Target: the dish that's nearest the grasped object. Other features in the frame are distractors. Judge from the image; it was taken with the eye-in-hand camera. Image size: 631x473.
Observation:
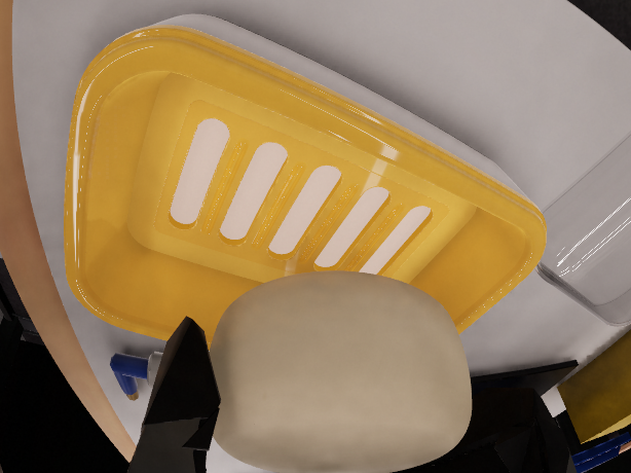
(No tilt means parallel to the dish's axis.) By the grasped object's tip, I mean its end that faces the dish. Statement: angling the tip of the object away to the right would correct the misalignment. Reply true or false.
false
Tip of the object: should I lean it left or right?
Left.
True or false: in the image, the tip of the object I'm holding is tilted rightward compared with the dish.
True
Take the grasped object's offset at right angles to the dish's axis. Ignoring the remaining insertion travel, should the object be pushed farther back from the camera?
No.
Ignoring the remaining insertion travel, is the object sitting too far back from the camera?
Yes.
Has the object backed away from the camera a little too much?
Yes
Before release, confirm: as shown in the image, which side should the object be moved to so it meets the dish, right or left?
Left
